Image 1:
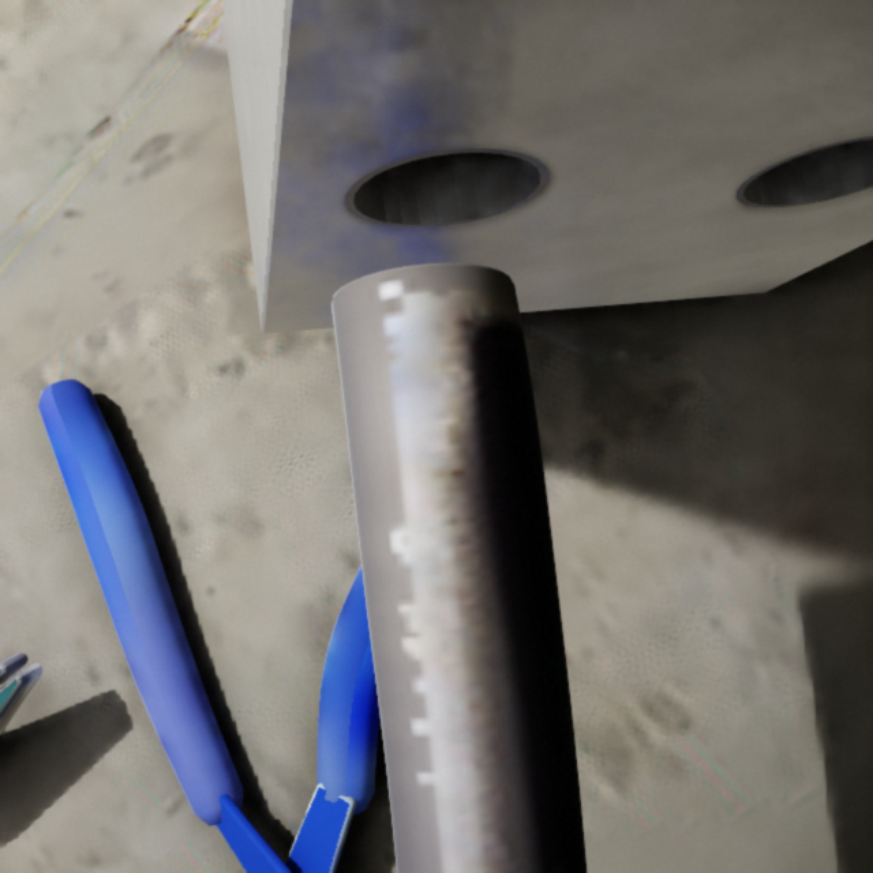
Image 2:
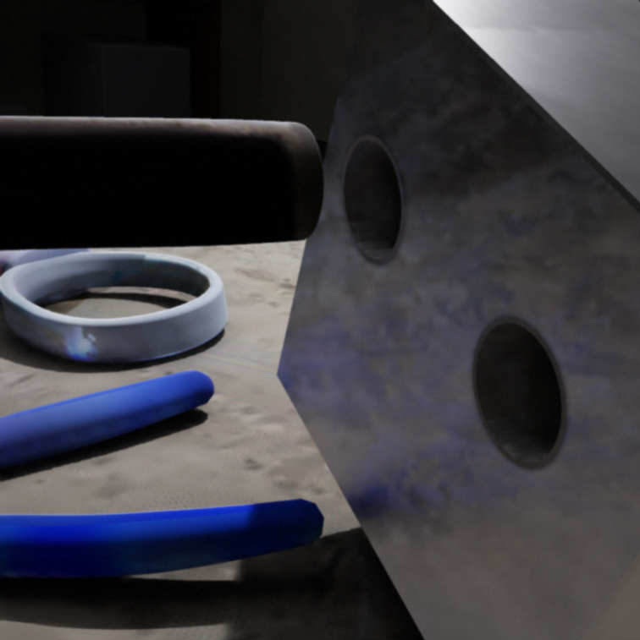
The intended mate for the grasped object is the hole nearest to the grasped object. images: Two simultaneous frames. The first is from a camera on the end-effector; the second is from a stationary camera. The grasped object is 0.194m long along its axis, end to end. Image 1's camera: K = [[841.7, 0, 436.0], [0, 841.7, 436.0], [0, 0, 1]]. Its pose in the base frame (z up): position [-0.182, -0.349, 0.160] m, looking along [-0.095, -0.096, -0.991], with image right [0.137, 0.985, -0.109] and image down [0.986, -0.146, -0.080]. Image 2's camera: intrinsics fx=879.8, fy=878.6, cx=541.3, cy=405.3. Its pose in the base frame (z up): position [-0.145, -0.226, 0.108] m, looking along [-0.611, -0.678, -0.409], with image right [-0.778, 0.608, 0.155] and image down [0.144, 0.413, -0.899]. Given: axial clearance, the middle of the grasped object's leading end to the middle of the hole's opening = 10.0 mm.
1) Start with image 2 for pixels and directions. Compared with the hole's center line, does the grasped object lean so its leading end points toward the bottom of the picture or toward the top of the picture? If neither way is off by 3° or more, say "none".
none
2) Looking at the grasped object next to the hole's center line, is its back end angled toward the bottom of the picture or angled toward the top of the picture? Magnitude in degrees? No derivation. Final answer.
1° down
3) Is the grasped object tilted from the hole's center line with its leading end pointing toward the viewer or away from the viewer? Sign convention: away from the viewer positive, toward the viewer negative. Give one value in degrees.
-1
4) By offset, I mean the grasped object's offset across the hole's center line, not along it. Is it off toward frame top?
Yes
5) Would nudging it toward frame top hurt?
Yes
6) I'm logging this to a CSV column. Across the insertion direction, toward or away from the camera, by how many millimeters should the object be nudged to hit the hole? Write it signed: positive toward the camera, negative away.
3.2
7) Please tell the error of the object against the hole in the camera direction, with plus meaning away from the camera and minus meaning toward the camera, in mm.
+3.2 mm
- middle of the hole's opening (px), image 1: (447,192)
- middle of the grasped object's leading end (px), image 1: (422,287)
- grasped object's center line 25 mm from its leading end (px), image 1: (453,536)
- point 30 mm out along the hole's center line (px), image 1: (489,481)
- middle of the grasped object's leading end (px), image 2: (303,182)
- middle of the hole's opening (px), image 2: (371,201)
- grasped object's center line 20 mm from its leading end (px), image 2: (170,182)
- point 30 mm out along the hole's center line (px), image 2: (179,201)
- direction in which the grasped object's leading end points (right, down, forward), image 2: [0.79, -0.15, 0.60]
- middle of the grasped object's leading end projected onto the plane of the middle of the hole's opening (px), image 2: (361,183)
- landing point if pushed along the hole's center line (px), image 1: (408,192)
